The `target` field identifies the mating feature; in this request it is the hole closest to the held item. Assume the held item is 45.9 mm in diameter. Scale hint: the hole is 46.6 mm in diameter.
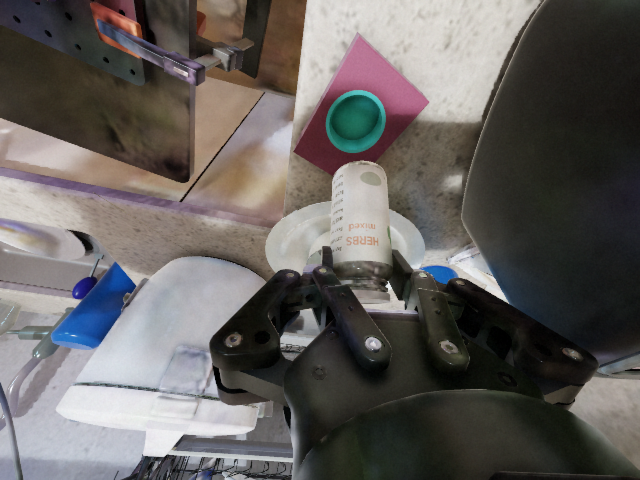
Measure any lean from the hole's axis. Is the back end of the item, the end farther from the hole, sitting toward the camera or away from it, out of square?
Away from it

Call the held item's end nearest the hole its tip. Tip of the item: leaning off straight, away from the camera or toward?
Toward

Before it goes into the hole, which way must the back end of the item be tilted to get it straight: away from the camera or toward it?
The back end must be tilted 20° toward the camera.

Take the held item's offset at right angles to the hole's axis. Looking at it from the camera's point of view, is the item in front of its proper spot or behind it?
behind

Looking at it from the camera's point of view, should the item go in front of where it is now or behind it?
front

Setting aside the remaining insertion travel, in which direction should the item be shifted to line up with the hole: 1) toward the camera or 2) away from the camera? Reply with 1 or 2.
1

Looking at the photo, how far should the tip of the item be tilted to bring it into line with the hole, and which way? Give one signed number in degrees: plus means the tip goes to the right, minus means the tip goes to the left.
-3°

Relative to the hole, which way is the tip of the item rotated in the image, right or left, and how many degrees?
Right, 3 degrees

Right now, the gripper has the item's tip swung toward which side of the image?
Right
